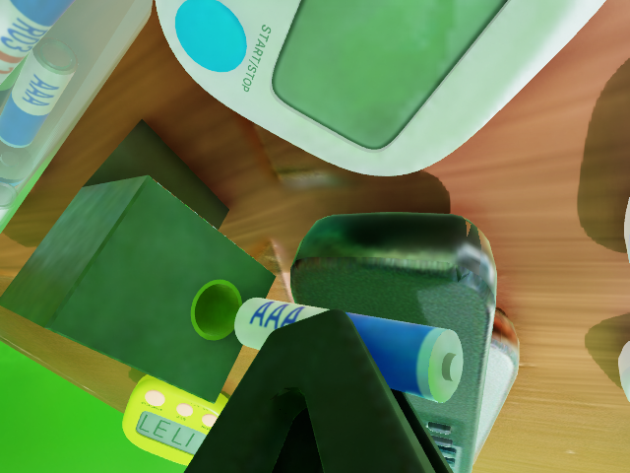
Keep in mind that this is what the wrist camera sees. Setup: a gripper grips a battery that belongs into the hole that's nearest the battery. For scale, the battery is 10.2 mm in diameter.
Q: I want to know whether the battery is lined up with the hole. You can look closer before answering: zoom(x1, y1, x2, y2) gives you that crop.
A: zoom(130, 150, 430, 450)
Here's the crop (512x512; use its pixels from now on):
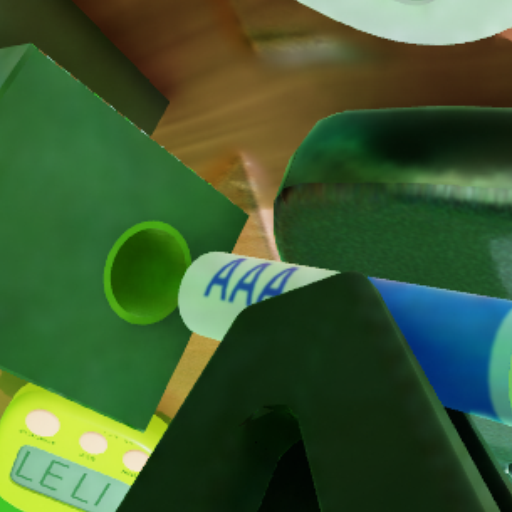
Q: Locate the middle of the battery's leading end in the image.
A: [209, 292]
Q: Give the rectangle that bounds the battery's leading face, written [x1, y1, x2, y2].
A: [175, 251, 241, 334]
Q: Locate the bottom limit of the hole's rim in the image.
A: [138, 316]
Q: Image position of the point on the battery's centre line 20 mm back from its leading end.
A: [329, 320]
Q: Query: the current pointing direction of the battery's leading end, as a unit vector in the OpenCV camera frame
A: [-0.73, -0.01, 0.69]
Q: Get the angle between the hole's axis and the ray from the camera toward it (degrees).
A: 35
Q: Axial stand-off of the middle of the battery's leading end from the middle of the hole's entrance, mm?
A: 10 mm
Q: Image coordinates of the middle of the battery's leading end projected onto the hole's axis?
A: [195, 282]
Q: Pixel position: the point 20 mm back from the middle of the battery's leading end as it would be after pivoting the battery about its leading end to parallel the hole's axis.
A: [328, 320]
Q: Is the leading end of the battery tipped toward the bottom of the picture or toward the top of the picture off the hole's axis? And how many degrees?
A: 0 degrees
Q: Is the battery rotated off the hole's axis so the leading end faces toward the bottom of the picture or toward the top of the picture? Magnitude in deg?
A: 0 degrees
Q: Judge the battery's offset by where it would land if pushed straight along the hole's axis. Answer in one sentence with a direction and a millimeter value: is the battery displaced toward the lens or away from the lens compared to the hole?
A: It is displaced 3 mm away from the lens.
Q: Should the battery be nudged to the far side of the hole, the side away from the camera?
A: No
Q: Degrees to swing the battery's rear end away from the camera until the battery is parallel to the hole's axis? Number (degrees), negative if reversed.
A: 0
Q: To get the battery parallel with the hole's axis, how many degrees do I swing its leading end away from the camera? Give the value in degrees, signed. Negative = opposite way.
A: 0
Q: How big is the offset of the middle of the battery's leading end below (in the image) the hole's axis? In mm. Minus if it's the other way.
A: 1
